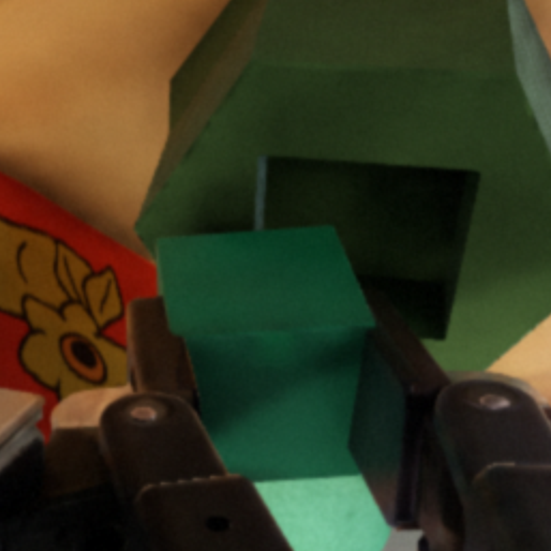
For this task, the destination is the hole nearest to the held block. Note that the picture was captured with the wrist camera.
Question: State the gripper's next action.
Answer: Swing the held block's rear end 15° left and 5° away from the camera, pivoting on its leading end. Shift the held block 17.4 mm right and 7.8 mm towards the camera. Then push it straight in.
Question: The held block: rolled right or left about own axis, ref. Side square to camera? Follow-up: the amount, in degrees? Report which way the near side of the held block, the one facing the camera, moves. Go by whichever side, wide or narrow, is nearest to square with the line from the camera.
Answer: 13° right
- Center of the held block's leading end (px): x=242, y=304
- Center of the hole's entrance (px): x=355, y=251
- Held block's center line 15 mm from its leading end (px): x=256, y=355
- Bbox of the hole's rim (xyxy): [248, 154, 481, 341]
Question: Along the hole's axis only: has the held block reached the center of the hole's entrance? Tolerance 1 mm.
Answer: No
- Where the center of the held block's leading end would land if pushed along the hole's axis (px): x=249, y=273
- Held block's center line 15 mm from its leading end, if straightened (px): x=230, y=360
